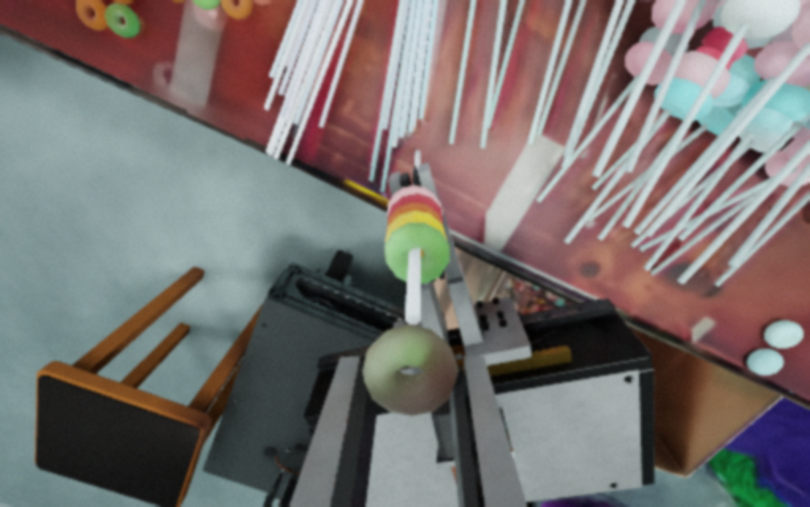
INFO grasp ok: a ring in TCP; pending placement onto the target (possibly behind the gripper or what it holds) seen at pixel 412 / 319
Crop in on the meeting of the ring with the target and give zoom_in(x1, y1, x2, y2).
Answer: zoom_in(320, 270, 480, 430)
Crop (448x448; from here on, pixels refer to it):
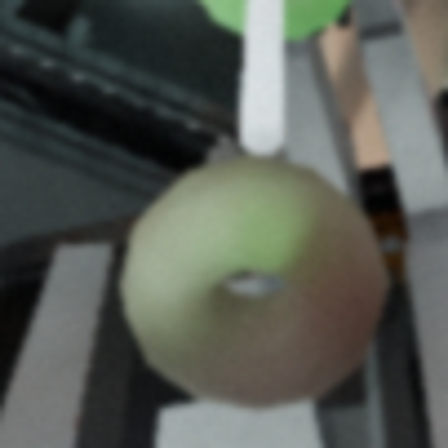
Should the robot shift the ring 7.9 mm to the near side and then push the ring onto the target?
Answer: No. Tilt the ring's back end 4 degrees to the far side, pivoting on its leading end. Then make that move, and slide it straight on.
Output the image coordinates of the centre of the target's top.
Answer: (260, 140)
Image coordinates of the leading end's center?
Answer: (256, 248)
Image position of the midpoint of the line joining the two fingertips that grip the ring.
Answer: (260, 317)
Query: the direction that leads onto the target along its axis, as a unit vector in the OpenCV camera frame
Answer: [0.05, -0.43, 0.90]
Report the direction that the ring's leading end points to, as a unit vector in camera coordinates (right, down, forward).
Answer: [0.05, -0.36, 0.93]
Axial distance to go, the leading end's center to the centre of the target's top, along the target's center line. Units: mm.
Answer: 2.3 mm
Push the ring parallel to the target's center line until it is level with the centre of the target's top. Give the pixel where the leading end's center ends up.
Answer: (257, 227)
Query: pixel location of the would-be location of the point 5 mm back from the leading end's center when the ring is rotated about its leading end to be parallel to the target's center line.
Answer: (253, 299)
